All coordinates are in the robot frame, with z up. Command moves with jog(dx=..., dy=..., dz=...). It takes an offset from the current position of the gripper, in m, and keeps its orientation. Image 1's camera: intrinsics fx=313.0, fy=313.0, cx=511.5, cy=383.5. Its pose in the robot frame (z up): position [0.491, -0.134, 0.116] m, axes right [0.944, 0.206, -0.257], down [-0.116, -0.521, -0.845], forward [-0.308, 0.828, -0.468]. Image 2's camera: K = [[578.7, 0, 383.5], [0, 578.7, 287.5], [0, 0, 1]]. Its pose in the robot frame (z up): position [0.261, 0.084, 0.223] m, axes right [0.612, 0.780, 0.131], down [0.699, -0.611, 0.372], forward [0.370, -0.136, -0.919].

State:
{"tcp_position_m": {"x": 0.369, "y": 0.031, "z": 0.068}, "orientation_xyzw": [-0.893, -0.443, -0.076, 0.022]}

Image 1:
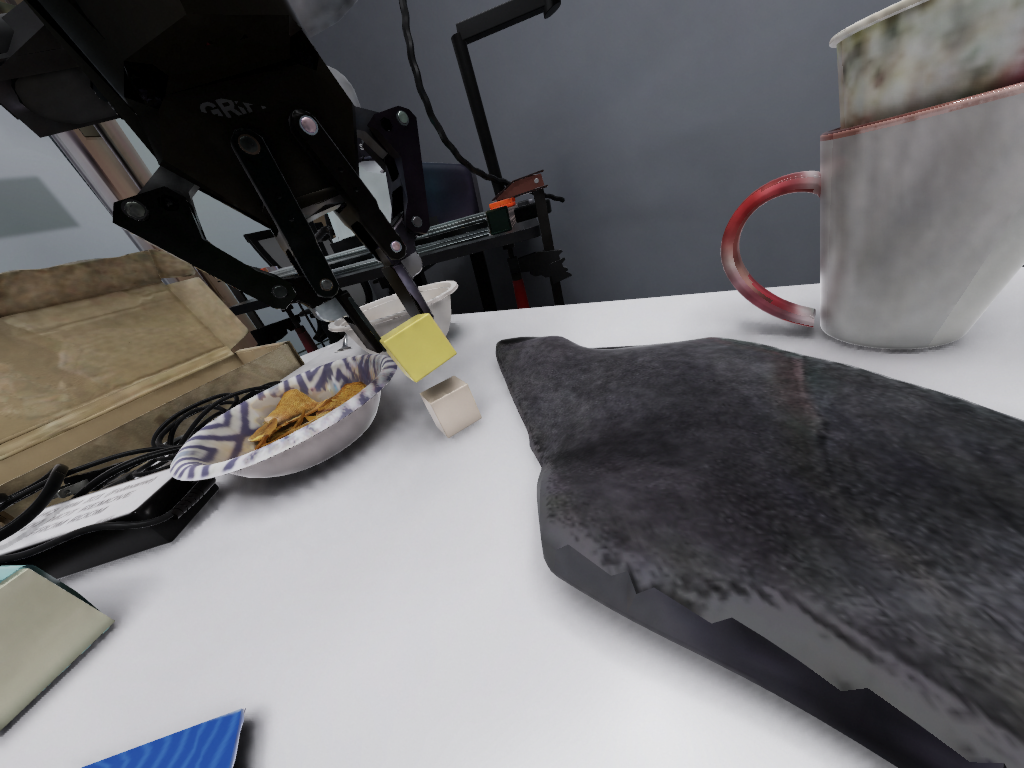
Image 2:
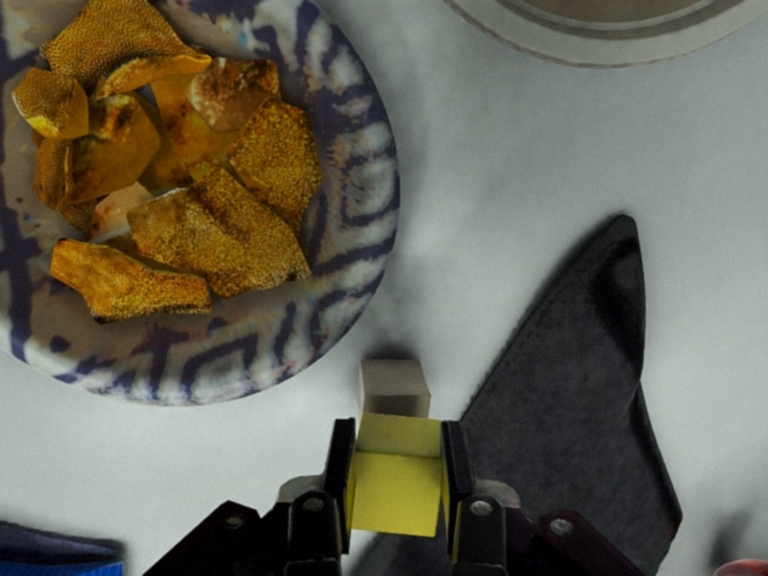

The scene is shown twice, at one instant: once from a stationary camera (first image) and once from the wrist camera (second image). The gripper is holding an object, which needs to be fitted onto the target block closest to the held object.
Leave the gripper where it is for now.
jog(dx=0.000, dy=0.000, dz=0.000)
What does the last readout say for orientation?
[-0.893, -0.443, -0.076, 0.022]
